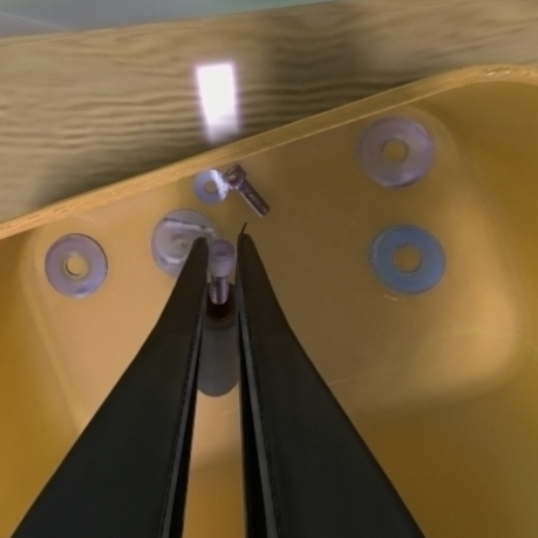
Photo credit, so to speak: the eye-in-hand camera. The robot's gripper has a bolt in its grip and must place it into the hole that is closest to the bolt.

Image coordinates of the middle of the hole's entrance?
(218, 303)
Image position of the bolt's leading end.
(218, 296)
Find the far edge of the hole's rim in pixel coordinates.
(218, 289)
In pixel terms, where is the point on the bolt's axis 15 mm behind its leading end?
(220, 266)
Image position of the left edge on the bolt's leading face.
(210, 296)
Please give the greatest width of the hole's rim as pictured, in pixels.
31 px
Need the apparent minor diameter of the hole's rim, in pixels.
29 px
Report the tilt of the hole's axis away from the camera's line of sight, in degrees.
40°
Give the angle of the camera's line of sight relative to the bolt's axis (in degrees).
33°
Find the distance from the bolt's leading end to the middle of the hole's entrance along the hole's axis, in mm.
3.4 mm
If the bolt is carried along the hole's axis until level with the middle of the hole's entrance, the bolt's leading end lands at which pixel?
(218, 303)
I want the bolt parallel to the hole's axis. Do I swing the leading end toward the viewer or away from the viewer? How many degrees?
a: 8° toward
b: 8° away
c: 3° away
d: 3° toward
a
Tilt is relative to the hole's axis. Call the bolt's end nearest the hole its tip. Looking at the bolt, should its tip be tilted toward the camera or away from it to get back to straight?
toward
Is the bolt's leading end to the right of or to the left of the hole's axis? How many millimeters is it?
right, 0.1 mm
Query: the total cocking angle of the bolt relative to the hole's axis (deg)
8°
